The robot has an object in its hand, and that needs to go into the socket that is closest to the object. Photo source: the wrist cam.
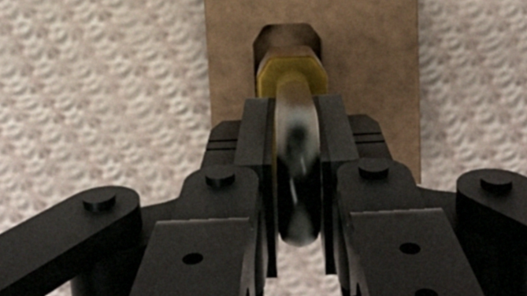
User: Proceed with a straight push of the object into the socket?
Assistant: No. Swing the object's rear end 5.5° toward the bottom of the picture, pivoting on its leading end. Shift the object 4.6 mm toward the top of the picture. Then push it straight in.

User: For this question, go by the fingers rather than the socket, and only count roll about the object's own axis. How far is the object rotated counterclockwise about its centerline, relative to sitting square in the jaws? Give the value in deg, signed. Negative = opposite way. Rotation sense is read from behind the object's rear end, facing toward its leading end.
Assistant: -1.3

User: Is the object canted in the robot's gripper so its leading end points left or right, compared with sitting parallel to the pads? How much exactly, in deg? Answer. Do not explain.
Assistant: left, 0.6°

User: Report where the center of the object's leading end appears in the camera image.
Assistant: (291, 103)

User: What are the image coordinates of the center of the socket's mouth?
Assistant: (289, 85)

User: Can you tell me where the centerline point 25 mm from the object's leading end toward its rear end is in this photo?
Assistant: (292, 119)

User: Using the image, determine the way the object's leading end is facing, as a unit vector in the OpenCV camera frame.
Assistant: [-0.02, -0.04, 1.00]

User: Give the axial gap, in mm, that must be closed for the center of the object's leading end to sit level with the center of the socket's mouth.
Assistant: Can't tell exactly from nearly end-on: roughly 0 to 18 mm. A side view would settle it.

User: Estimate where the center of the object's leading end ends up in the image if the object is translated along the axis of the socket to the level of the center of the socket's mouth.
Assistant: (290, 99)
